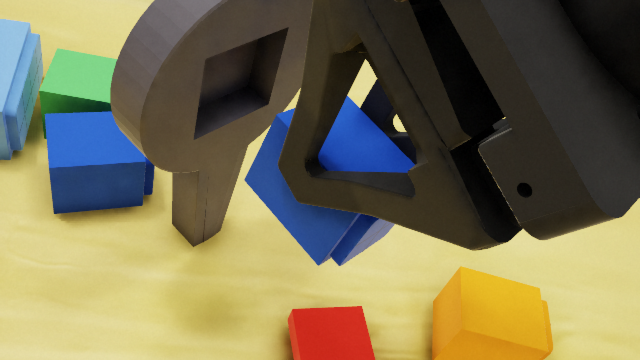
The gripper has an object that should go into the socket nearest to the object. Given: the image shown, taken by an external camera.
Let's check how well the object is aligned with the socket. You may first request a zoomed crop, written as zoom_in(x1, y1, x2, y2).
zoom_in(150, 0, 470, 320)
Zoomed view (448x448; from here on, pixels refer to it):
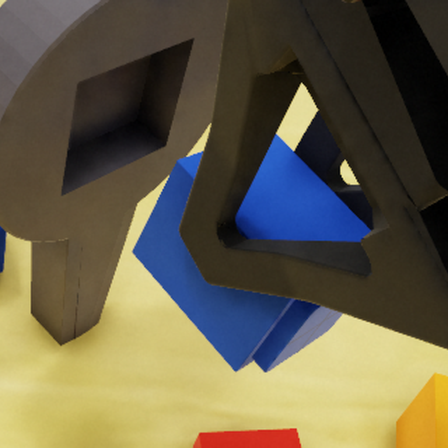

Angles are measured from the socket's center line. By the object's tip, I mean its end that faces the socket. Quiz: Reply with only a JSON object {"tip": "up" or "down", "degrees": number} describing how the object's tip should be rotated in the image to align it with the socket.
{"tip": "down", "degrees": 5}

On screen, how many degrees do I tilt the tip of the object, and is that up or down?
5°, down

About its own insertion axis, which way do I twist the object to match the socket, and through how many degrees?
Counterclockwise, through 7 degrees.

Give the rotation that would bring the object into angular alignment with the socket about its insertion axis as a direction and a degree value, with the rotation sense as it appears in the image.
anticlockwise 7 deg

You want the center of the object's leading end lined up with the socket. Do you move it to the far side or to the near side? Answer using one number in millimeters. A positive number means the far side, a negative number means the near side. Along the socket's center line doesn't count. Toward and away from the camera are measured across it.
0.9

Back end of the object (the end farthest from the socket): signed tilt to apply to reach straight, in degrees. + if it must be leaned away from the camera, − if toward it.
-3°

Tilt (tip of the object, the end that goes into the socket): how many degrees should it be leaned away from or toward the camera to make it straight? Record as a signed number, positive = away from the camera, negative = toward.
3°
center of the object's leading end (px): (200, 189)
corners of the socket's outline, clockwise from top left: (77, 82), (194, 37), (166, 146), (60, 196)
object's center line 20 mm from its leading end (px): (255, 248)
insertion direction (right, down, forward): [-0.70, -0.64, 0.32]
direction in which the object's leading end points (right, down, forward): [-0.65, -0.71, 0.28]
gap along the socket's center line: 28.2 mm
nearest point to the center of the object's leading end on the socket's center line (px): (203, 187)
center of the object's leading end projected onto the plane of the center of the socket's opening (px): (123, 119)
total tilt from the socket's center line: 6°
